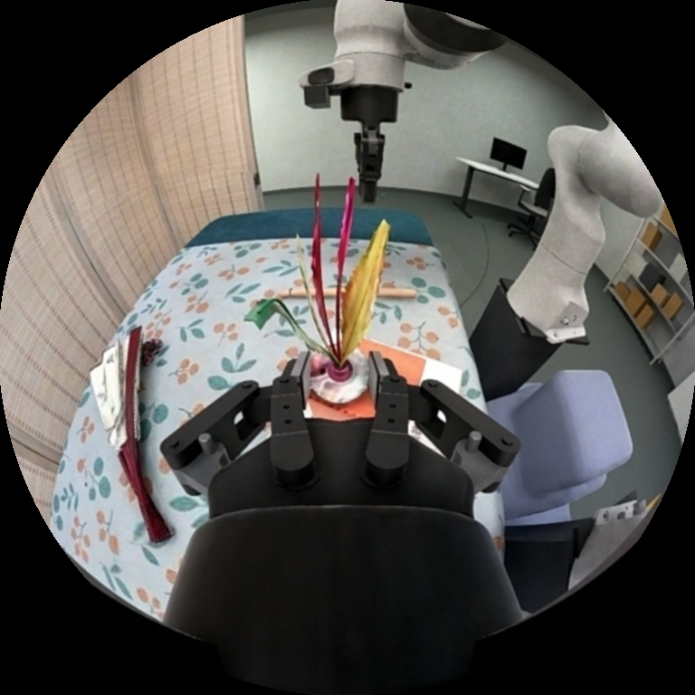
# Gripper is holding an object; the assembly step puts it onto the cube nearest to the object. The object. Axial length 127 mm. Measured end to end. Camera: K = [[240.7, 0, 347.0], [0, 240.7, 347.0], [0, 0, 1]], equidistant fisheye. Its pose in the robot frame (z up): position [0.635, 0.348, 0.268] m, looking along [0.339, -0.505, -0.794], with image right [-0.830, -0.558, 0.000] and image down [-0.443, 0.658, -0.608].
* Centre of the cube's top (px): (370, 377)
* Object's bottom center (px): (341, 376)
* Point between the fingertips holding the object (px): (340, 368)
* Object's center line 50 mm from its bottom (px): (340, 341)
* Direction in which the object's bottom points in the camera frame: [-0.02, 0.46, 0.89]
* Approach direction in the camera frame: [0.00, 0.61, 0.79]
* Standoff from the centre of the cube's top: 10.2 mm
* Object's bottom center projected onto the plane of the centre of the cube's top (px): (341, 383)

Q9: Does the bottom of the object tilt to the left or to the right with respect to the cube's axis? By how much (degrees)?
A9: Left, 1.7°

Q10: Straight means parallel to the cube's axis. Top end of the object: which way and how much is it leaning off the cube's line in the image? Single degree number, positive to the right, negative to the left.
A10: 1.7°

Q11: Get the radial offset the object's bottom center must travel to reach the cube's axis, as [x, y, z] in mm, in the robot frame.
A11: [-14.8, -16.4, 0.0]

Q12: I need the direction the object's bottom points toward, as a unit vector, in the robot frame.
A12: [0.11, -0.13, -0.98]

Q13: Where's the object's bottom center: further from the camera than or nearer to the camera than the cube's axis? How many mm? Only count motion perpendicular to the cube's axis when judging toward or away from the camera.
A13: Nearer, 7.0 mm

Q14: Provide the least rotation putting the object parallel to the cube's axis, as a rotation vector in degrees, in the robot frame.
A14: [8, 6, 0]

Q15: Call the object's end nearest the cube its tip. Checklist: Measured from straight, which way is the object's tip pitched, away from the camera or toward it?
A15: The tip is pitched 9.9° away from the camera.

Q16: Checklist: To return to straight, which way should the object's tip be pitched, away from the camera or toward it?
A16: The tip should be pitched 9.9° toward the camera.
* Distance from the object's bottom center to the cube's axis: 22.1 mm
